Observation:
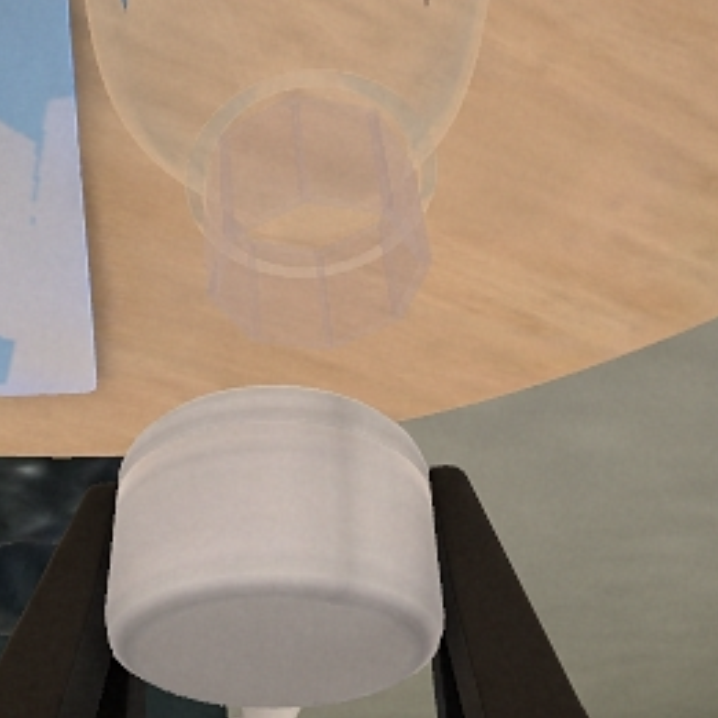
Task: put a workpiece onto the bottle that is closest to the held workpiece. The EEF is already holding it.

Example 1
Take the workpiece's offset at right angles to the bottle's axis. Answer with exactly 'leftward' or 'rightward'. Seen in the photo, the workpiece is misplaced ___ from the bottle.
leftward

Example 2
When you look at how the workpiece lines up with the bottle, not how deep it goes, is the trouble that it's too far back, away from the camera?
Yes

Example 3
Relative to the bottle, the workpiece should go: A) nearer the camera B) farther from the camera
A

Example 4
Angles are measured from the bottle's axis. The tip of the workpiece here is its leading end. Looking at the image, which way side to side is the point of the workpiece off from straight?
Right

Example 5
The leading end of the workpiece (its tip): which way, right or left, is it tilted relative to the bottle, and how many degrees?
Right, 3°

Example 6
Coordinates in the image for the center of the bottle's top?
(318, 279)

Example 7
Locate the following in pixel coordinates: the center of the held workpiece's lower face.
(274, 466)

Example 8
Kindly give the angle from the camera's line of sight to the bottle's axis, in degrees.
47

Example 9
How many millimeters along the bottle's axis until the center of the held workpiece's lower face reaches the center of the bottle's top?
25 mm

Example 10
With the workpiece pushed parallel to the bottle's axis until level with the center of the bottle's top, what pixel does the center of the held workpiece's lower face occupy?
(261, 290)
